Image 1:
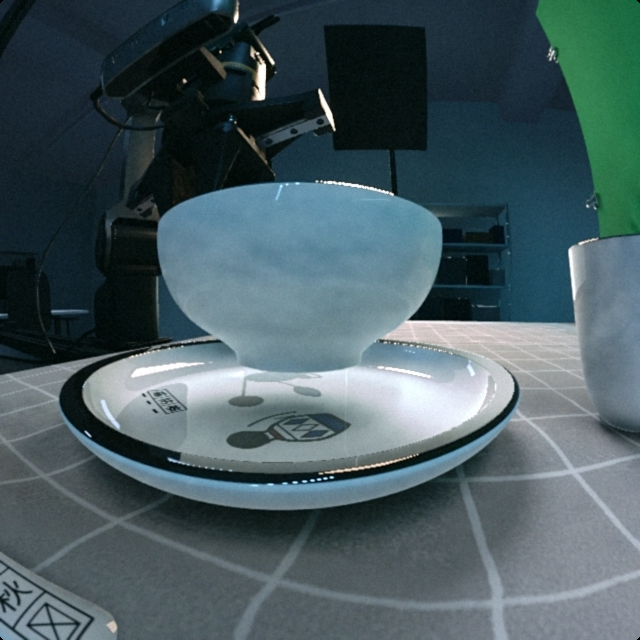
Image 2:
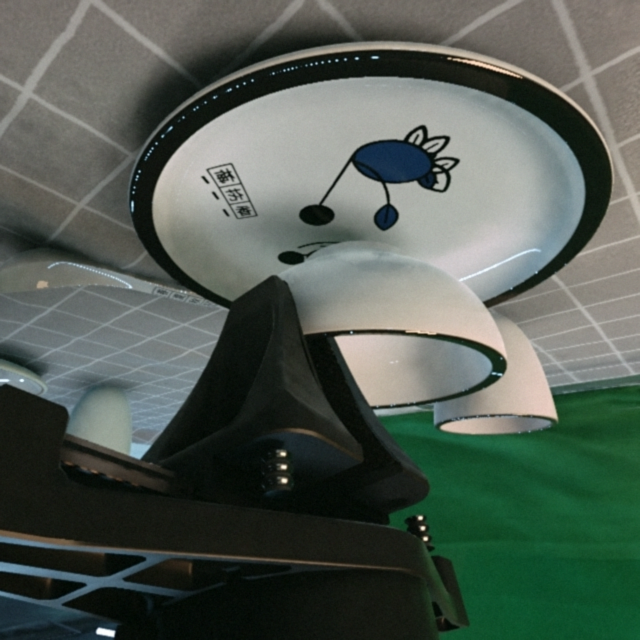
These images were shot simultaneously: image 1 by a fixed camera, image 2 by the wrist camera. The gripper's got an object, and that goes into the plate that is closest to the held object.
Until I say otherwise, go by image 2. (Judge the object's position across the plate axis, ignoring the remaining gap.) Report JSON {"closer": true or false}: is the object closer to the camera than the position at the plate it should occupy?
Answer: {"closer": false}
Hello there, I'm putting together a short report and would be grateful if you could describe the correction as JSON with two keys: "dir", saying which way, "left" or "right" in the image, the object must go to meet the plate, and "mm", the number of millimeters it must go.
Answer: {"dir": "right", "mm": 0.9}
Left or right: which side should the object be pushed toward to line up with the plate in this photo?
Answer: right
